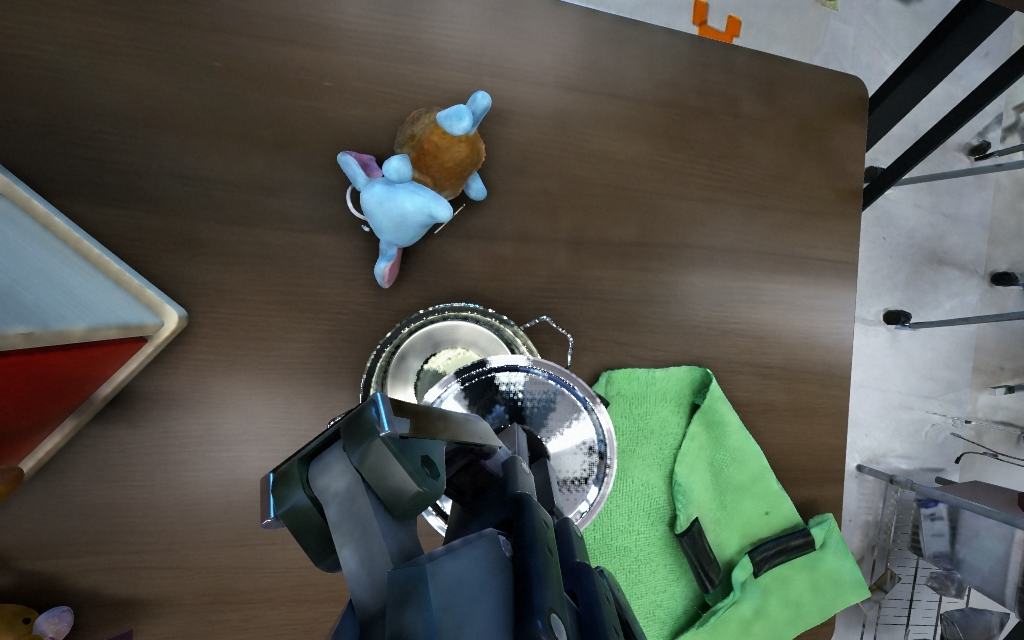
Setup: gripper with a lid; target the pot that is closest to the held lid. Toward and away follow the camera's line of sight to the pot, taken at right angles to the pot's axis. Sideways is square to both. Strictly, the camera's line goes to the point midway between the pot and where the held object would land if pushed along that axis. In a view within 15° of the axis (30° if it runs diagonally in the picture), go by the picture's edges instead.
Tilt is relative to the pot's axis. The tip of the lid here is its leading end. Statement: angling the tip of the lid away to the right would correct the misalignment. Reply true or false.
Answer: false
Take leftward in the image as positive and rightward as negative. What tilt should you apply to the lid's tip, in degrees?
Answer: 13°
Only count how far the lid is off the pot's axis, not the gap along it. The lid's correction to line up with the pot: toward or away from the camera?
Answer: Toward
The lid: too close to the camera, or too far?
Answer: Too far
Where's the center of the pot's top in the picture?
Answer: (458, 396)
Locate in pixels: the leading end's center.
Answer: (511, 457)
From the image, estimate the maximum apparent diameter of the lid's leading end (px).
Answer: 208
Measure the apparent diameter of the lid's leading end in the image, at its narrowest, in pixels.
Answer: 196
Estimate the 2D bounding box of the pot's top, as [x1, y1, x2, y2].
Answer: [359, 303, 547, 489]
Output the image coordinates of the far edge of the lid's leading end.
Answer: (554, 543)
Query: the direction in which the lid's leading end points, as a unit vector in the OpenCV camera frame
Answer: [-0.02, -0.12, 0.99]
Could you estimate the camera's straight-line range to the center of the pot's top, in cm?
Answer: 21.0 cm
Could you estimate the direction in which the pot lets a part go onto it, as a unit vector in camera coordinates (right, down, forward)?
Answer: [-0.22, -0.01, 0.98]
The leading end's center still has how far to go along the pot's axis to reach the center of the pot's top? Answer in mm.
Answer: Hard to tell from nearly end-on: probably 16 to 38 mm. A look from the side would help.
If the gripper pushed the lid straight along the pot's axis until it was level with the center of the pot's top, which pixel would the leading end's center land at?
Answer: (498, 435)
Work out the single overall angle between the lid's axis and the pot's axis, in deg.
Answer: 13
